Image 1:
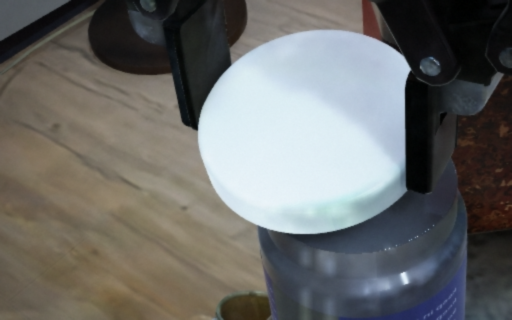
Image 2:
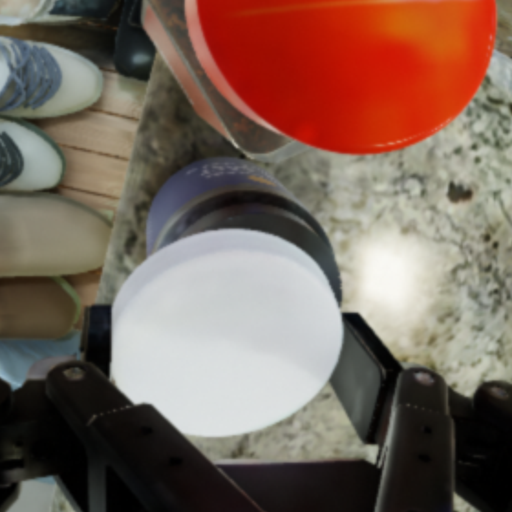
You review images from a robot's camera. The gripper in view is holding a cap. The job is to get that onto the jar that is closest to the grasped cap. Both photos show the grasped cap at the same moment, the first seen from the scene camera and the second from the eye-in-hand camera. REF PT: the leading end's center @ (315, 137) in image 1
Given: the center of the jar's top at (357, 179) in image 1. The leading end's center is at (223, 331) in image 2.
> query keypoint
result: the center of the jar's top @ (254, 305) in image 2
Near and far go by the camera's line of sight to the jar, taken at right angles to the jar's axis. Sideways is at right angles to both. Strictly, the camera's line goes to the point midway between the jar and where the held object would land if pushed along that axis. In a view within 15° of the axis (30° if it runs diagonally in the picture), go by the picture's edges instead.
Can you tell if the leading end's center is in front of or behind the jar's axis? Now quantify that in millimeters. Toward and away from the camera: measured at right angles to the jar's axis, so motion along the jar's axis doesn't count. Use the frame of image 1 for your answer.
3.4 mm behind
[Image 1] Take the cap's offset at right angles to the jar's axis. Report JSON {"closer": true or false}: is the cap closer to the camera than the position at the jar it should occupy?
{"closer": false}
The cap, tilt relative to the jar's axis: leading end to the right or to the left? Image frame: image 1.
right
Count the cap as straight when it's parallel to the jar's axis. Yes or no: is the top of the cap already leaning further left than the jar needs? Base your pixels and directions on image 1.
yes
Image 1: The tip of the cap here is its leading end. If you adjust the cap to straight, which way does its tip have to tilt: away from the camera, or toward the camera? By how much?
Toward the camera, 11 degrees
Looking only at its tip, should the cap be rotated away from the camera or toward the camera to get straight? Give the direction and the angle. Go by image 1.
Toward the camera, 11°
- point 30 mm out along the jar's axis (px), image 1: (353, 99)
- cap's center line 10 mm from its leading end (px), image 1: (310, 115)
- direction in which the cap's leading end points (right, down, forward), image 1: [0.20, 0.59, 0.78]
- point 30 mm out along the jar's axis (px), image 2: (275, 350)
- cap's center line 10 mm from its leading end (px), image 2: (228, 353)
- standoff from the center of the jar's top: 14.4 mm
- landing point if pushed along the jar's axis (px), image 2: (216, 310)
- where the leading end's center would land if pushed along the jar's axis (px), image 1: (319, 173)
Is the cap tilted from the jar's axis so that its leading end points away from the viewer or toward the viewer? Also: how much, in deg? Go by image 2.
11° toward
